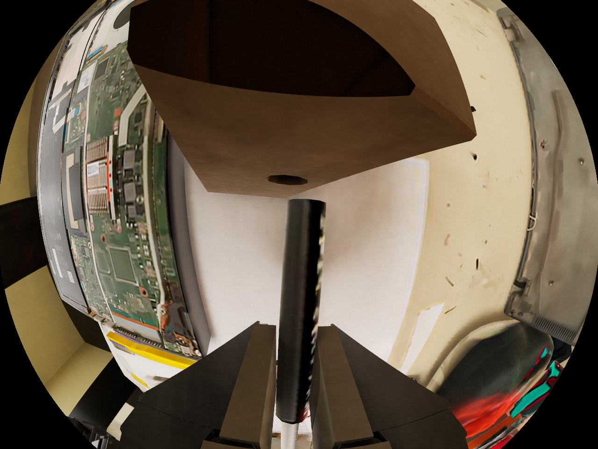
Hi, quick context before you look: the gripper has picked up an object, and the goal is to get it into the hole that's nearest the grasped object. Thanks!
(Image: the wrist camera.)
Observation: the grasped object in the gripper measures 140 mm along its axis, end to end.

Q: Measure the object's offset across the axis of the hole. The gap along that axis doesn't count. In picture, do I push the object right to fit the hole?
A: No
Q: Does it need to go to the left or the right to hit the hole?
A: left
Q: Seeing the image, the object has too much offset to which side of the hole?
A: The right
